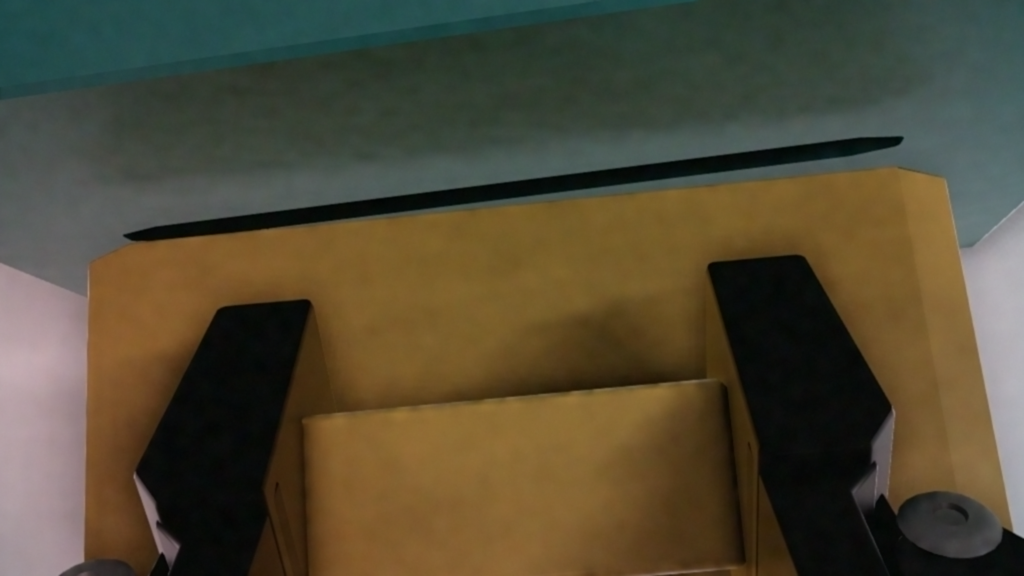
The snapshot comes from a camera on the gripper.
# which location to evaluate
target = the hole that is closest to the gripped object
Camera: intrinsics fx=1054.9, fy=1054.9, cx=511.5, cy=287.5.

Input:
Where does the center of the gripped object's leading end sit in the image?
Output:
(508, 211)
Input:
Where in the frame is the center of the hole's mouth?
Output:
(498, 191)
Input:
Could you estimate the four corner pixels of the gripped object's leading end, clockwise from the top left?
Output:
(84, 246), (945, 160), (929, 177), (105, 259)
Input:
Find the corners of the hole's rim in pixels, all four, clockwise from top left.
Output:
(114, 231), (908, 131), (896, 150), (138, 244)
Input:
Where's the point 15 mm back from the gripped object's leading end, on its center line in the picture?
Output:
(523, 389)
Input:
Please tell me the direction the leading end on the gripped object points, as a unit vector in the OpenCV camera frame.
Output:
[-0.08, -0.97, 0.25]
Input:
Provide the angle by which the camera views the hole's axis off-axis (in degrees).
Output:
71
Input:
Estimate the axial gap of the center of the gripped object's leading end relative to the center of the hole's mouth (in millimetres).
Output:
4.4
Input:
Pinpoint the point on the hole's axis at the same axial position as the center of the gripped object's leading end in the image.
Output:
(502, 238)
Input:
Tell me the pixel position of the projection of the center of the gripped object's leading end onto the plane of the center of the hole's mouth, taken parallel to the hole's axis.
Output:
(504, 161)
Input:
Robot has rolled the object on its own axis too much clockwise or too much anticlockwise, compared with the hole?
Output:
clockwise
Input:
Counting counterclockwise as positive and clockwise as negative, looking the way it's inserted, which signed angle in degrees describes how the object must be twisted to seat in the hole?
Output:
4°
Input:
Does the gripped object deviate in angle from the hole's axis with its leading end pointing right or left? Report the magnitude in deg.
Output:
0 deg
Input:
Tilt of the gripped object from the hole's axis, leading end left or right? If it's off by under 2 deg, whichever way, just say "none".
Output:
none
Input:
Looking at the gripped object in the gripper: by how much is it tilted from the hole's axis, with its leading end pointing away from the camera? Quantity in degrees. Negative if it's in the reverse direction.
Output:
1
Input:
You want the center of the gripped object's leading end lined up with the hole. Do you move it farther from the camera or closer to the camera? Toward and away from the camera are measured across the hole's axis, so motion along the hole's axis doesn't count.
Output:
farther
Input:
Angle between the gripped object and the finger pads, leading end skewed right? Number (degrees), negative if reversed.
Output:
0
